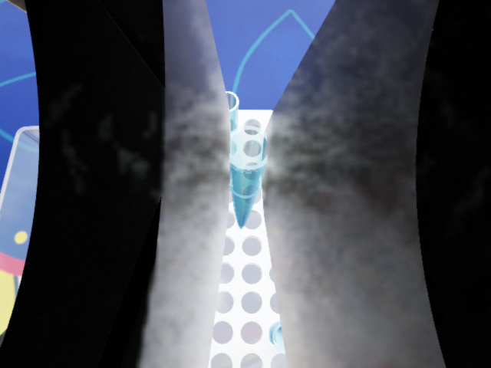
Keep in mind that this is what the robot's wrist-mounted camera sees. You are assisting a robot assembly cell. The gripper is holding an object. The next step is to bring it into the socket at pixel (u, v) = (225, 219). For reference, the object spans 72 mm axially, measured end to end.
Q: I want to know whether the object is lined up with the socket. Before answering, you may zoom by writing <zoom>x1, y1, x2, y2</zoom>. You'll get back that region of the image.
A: <zoom>200, 170, 300, 270</zoom>
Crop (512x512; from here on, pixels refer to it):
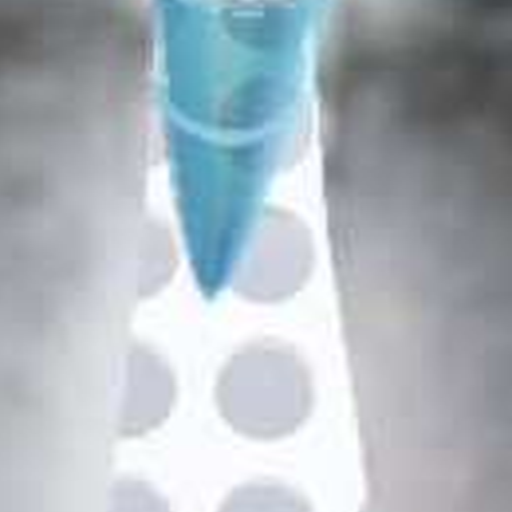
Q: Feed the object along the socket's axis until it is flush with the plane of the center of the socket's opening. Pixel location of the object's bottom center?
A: (209, 303)
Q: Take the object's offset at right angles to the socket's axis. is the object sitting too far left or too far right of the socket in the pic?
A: too far right
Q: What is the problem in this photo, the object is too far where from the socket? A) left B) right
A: B
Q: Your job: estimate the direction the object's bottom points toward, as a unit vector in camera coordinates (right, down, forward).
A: [-0.03, 0.34, 0.94]
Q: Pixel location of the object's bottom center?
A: (209, 295)
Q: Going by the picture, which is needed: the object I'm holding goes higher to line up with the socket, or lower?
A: higher
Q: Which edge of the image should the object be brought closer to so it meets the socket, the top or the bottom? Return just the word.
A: top
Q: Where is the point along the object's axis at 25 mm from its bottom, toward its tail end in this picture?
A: (217, 208)
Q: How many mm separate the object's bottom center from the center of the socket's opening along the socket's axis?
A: Unclear from nearly end-on: about 0 to 15 mm. A look from the side would help.
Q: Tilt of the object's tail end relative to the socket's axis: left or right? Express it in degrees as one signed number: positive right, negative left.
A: 1
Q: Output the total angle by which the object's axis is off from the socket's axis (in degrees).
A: 1
